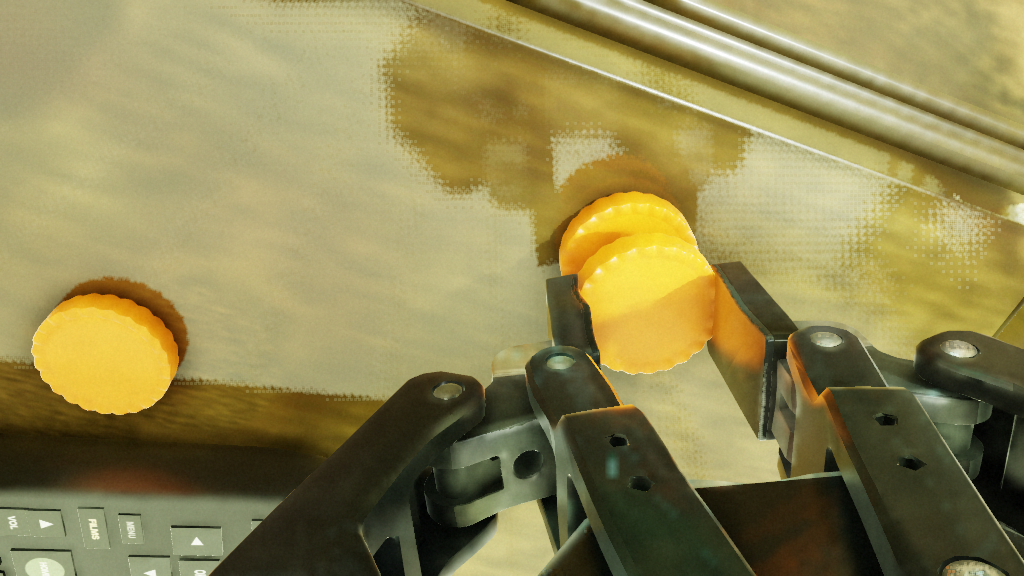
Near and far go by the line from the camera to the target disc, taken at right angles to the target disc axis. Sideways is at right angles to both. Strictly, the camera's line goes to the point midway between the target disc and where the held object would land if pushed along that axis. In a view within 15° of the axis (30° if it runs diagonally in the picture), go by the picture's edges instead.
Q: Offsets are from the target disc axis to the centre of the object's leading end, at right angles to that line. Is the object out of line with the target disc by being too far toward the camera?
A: No
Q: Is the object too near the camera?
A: No
